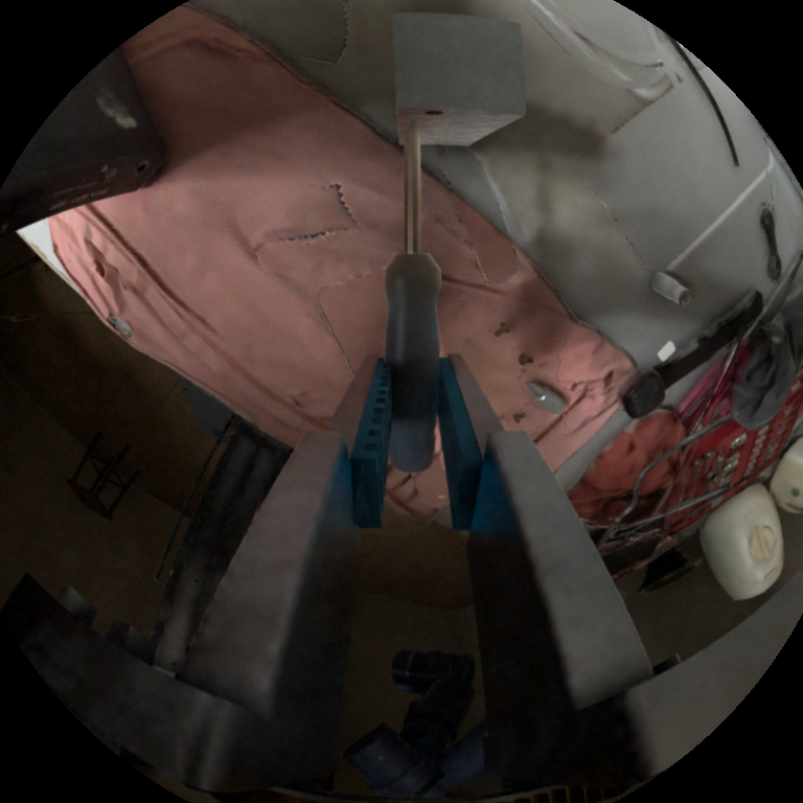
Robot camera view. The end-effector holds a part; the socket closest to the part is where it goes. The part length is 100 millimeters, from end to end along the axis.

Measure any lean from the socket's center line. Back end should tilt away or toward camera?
away
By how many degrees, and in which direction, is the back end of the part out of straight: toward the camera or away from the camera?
11°, toward the camera
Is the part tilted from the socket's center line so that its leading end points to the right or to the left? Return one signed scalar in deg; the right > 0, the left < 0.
1
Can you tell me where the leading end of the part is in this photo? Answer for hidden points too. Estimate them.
(411, 119)
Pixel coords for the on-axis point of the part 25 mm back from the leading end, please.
(412, 209)
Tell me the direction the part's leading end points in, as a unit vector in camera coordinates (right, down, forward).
[-0.01, -0.88, -0.47]
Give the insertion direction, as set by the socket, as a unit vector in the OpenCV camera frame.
[-0.04, -0.78, -0.63]
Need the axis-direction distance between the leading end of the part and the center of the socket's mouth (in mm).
2 mm
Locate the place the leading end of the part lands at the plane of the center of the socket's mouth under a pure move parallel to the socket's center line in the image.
(411, 112)
